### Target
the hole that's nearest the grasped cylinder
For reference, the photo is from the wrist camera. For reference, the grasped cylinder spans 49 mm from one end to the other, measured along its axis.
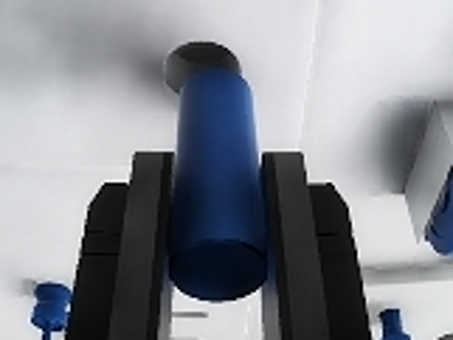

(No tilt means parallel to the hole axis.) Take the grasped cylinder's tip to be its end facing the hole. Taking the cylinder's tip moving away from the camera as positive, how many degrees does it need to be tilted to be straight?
-8°
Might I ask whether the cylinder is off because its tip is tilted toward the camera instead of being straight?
No
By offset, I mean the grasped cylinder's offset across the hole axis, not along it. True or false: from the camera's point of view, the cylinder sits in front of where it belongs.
False
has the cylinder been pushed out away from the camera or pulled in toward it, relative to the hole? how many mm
pushed out away from the camera, 4.7 mm
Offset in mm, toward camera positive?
-4.7 mm
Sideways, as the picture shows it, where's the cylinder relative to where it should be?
Too far right
